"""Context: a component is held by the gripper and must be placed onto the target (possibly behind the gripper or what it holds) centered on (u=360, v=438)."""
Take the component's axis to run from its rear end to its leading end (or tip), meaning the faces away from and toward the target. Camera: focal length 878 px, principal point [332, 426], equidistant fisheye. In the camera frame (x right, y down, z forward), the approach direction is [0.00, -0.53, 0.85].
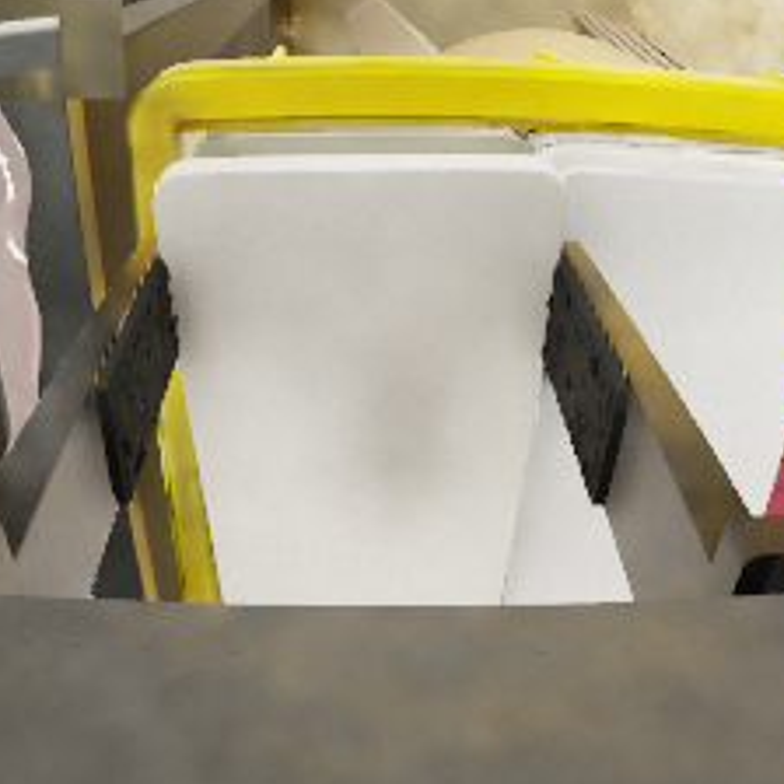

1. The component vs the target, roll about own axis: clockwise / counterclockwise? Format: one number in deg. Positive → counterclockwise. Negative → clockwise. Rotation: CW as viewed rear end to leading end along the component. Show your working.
Across its leading end, its midline runs from [202, 472] to [520, 470]
Matched to the target, that would run from [202, 470] to [520, 472]
So it's rolled about 1° counterclockwise
So: +1
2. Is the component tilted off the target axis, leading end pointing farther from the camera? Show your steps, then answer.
If it were straight, the component would be seen about 35° from end-on
It's seen about 46° from end-on
Its rear end leans 46 - 35 = 11° farther from the camera, so its leading end points closer to the camera
So: no
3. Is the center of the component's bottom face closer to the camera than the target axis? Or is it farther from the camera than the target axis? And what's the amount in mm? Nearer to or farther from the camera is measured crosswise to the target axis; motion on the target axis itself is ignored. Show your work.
Leading end at [361, 471], target at [360, 438]
Gap along the axis ≈ 16.9 mm
Pushed straight on, it lands at [359, 433]
Its miss has a component of 5.6 px closer to the camera
Scale that way ≈ 3.42 px/mm
Offset = 5.6 / 3.42 = 1.6 mm
So: 1.6 mm closer
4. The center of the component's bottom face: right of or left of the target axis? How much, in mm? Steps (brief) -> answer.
Leading end at [361, 471], target at [360, 438]
Gap along the axis ≈ 16.9 mm
Pushed straight on, it lands at [359, 433]
Its miss has a component of 0.8 px left
Scale that way ≈ 4.05 px/mm
Offset = 0.8 / 4.05 = 0.2 mm
So: 0.2 mm left
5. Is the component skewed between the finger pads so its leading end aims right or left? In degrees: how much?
Unclear from this view: somewhere between 21° left and 9° right. I'd look again from closer, or from another side.
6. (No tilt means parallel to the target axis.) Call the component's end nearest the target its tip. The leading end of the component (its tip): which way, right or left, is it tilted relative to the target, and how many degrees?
Right, 2°
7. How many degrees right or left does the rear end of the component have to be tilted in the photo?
2° right.
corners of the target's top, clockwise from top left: [186, 135], [532, 133], [480, 649], [236, 653]
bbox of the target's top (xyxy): [186, 133, 532, 653]
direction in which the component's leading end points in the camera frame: [0.02, -0.68, 0.73]
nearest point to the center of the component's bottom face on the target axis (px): [362, 477]
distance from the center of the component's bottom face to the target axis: 1.6 mm
